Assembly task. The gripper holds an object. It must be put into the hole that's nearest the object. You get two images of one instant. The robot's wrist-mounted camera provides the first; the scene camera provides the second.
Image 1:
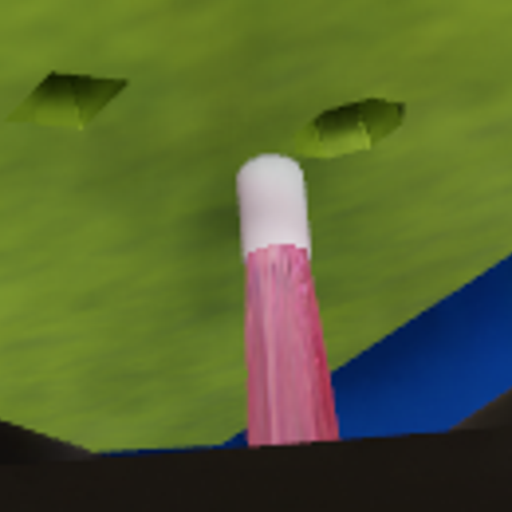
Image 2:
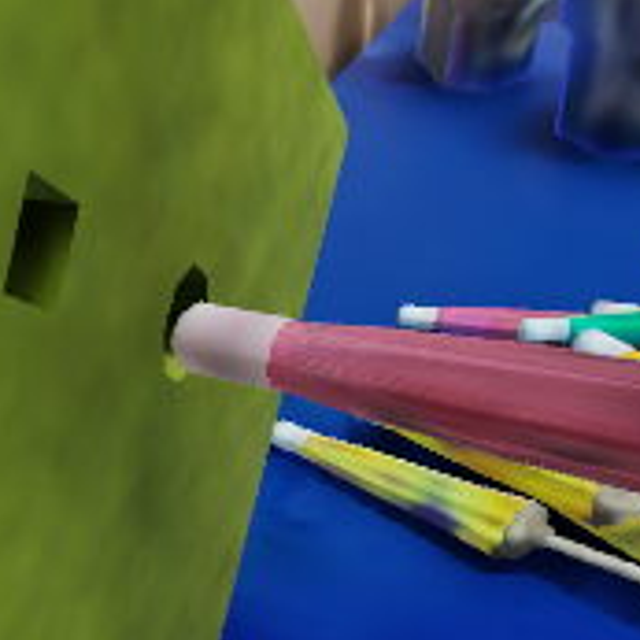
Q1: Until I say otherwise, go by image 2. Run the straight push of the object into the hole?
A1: Not yet. Tilt the object's back end 12.3 degrees away from the camera, pivoting on its leading end. Shift the object 8 mm away from the camera. Then guide it straight in.
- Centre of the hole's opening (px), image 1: (348, 129)
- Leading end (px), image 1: (268, 163)
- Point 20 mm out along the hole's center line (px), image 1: (427, 360)
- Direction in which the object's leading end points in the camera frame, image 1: [-0.06, -0.85, 0.52]
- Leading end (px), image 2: (182, 335)
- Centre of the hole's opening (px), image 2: (186, 324)
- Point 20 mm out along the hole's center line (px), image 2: (449, 365)
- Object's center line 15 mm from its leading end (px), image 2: (383, 376)
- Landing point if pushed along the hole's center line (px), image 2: (148, 329)
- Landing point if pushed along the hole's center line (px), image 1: (259, 132)
